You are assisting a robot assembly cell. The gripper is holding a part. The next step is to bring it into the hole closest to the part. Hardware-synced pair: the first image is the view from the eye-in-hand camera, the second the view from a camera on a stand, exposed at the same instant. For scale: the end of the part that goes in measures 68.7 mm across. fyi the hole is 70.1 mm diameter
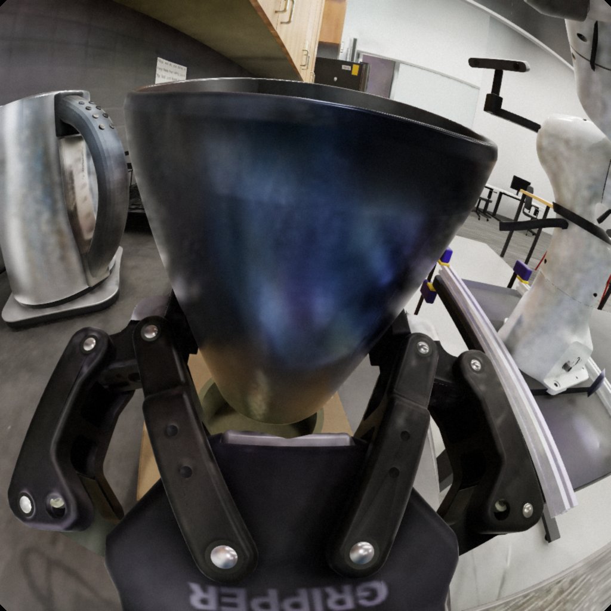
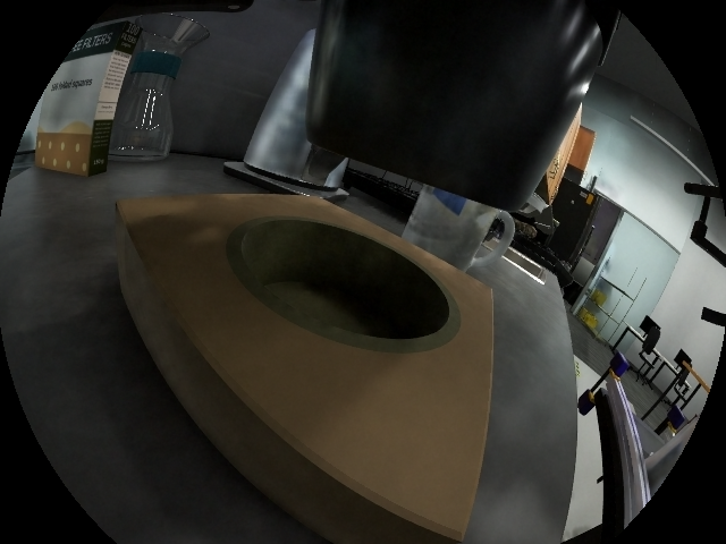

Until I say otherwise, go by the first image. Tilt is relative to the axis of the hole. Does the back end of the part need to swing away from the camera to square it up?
Yes
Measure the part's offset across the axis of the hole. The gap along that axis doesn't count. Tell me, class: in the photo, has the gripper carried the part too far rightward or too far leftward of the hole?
It has carried it too far rightward.
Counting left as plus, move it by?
8 mm
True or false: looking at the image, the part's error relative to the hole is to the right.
True
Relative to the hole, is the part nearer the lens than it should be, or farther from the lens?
Nearer
